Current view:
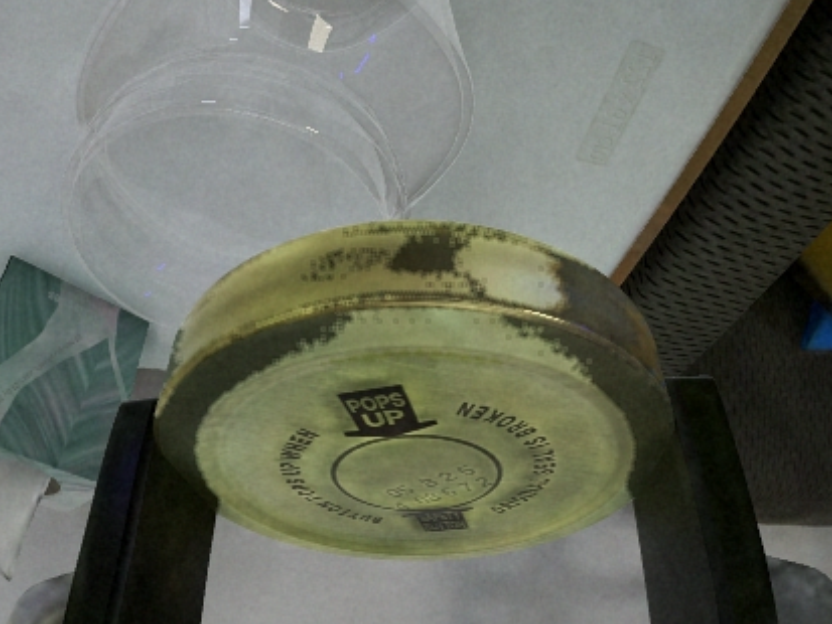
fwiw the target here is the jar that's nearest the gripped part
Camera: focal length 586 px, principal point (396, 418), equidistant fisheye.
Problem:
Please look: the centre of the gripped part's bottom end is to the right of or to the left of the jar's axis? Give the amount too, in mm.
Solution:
Right, 31.3 mm
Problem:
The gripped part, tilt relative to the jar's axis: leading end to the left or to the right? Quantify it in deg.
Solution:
Right, 1°
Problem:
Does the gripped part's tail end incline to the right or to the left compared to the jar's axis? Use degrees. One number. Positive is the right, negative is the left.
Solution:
-1
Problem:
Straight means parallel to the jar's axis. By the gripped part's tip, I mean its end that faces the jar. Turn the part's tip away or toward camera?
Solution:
toward
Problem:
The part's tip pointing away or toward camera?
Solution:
away
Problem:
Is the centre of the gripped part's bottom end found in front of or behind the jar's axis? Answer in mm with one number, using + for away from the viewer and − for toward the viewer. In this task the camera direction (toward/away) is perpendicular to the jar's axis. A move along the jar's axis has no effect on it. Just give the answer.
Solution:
-6.9
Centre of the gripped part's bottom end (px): (414, 410)
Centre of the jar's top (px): (224, 251)
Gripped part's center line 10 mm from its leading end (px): (414, 476)
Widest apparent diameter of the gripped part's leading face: 485 px
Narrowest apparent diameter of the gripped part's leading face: 289 px
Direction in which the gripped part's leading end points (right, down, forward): [0.02, -0.85, 0.53]
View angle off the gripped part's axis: 57°
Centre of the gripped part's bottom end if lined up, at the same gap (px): (188, 407)
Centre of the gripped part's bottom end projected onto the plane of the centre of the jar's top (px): (415, 247)
